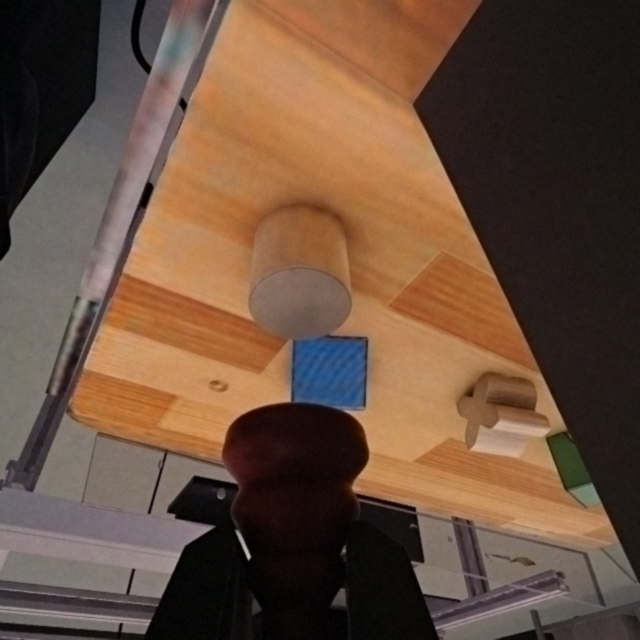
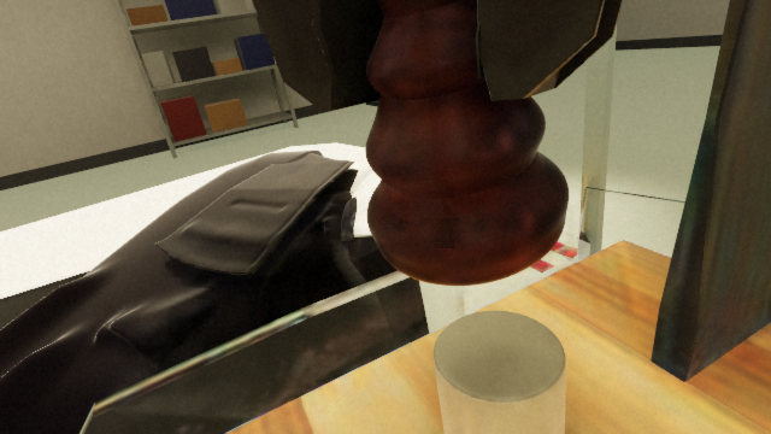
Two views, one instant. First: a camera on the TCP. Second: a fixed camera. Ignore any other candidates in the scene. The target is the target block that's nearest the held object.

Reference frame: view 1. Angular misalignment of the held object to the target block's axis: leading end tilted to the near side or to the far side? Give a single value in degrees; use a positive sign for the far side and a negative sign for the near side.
-9
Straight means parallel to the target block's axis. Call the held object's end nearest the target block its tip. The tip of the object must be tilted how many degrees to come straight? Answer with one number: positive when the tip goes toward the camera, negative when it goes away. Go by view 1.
-9°
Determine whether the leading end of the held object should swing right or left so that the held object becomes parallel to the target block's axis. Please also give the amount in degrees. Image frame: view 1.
0°
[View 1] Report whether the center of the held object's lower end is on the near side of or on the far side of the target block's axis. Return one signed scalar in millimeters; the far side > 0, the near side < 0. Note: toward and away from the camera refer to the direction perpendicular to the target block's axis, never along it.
+7.0
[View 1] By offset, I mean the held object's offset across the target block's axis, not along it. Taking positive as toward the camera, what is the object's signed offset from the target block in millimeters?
-7.0 mm
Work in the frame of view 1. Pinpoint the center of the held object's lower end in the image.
(296, 424)
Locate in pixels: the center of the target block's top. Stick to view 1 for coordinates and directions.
(300, 307)
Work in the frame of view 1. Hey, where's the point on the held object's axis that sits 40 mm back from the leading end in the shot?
(295, 623)
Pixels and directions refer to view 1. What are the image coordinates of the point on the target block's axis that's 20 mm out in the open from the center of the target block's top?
(300, 365)
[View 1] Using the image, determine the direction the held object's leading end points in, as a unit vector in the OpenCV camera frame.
[-0.03, -0.82, 0.57]
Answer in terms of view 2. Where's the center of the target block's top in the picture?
(496, 348)
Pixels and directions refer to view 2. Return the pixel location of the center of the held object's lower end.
(468, 234)
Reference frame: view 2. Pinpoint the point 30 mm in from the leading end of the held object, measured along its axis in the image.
(439, 66)
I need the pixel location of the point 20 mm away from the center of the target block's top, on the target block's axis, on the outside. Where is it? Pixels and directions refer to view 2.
(491, 272)
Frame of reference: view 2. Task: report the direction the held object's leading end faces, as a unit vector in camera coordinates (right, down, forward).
[0.24, 0.83, 0.51]
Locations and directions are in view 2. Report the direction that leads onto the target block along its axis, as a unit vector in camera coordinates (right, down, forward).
[0.16, 0.90, 0.40]
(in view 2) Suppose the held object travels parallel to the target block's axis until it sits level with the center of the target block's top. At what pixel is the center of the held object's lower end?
(480, 368)
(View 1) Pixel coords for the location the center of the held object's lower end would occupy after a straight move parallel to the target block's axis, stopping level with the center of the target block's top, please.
(296, 325)
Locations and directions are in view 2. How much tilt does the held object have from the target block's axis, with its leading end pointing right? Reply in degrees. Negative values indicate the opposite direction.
+3
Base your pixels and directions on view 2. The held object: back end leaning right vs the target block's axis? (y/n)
no
